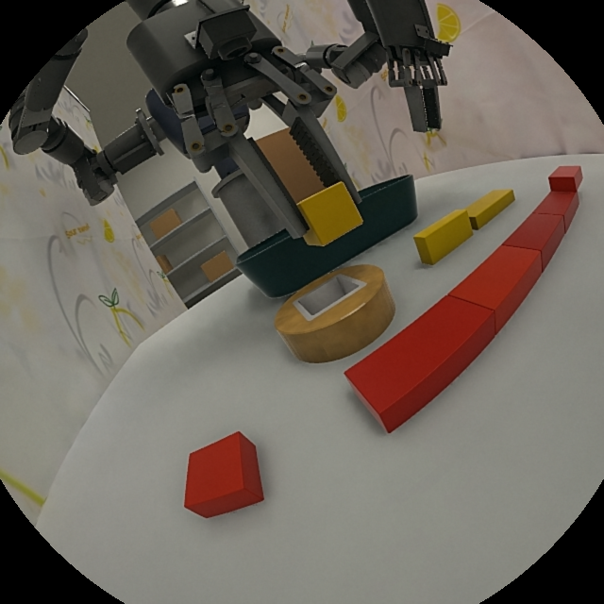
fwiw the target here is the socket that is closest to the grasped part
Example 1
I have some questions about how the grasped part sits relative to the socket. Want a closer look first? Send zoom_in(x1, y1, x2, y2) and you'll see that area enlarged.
zoom_in(230, 160, 440, 370)
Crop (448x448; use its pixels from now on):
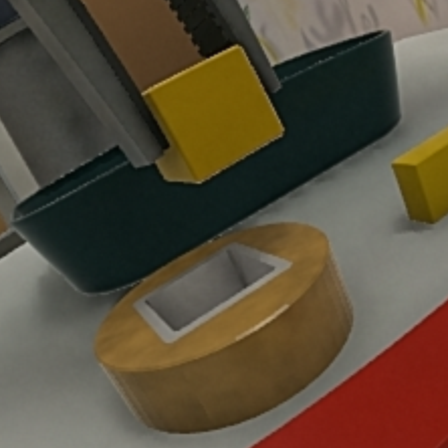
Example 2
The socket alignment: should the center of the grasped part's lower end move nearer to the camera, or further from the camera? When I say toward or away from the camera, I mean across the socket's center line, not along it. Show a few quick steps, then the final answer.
Bottom at [222, 158], socket at [205, 285]
Gap along the axis ≈ 28.3 mm
Pushed straight in, it lands at [263, 244]
Its miss has a component of 12.1 px further from the camera
Scale that way ≈ 1.22 px/mm
Offset = 12.1 / 1.22 = 9.9 mm
Answer: nearer
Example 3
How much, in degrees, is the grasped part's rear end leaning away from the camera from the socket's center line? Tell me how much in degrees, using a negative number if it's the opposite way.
0
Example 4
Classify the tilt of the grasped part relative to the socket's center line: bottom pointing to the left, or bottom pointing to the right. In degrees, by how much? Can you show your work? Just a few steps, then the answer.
Bottom at [222, 158]
20 mm back along its center line: [189, 96]
If it were straight, that would be at [190, 95]
The difference has a component of 1.6 px to the left
At about 3.59 px/mm, that's 1.6 / 3.59 = 0.4 mm
Its rear end leans asin(0.4 / 20) = 1° that way, so its bottom points to the right
Answer: right, 1°
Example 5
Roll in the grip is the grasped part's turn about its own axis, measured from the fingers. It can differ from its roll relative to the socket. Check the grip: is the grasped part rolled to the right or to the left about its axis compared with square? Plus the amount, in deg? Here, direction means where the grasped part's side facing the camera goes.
0°
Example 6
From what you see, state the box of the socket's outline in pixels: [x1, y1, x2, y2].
[143, 248, 277, 333]
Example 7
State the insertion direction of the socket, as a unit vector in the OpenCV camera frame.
[0.46, 0.82, 0.34]
